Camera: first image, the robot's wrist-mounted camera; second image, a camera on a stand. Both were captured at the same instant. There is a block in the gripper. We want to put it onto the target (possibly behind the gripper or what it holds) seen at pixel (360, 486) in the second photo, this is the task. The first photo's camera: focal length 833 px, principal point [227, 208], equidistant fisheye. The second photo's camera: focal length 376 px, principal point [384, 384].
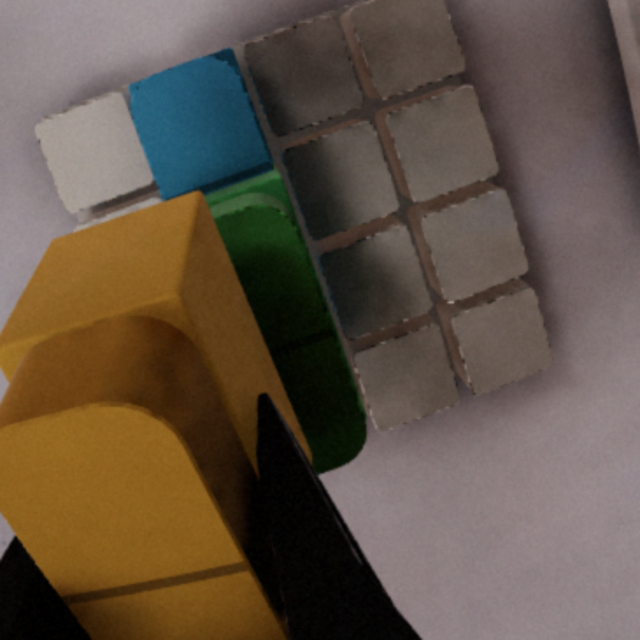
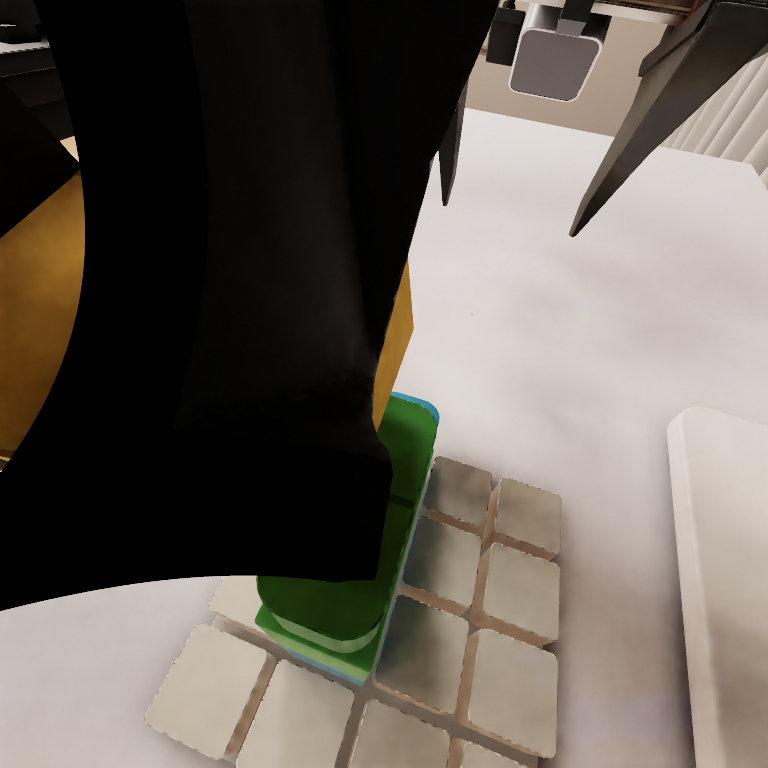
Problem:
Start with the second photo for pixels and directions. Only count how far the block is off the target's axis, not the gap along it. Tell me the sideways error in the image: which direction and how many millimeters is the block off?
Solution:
Left, 9.1 mm
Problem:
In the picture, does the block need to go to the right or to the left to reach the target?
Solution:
It needs to go to the right.
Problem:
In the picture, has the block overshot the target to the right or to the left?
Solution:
It has overshot to the left.
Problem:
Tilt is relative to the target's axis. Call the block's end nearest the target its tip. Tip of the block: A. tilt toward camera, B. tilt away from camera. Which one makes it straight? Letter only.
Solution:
A
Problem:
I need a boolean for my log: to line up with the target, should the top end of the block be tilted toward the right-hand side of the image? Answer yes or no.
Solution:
yes
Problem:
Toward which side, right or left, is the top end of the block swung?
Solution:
left
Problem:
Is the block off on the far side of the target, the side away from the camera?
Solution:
Yes
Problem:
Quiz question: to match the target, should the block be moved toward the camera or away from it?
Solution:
Toward it
